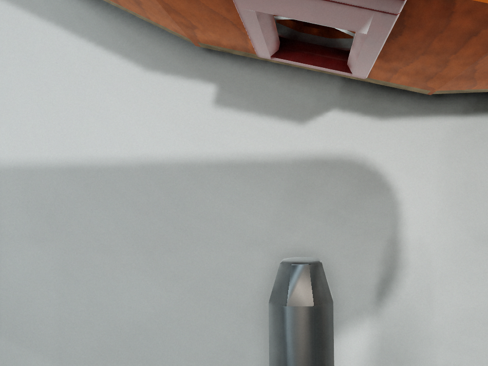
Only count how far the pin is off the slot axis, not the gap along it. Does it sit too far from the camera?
Yes.

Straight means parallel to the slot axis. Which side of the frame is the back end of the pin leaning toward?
Right

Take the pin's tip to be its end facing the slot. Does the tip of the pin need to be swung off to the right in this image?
Yes.

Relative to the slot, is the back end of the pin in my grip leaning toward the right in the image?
Yes

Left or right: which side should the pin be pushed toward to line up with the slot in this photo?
left

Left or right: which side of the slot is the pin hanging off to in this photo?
right

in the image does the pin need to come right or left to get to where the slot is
left
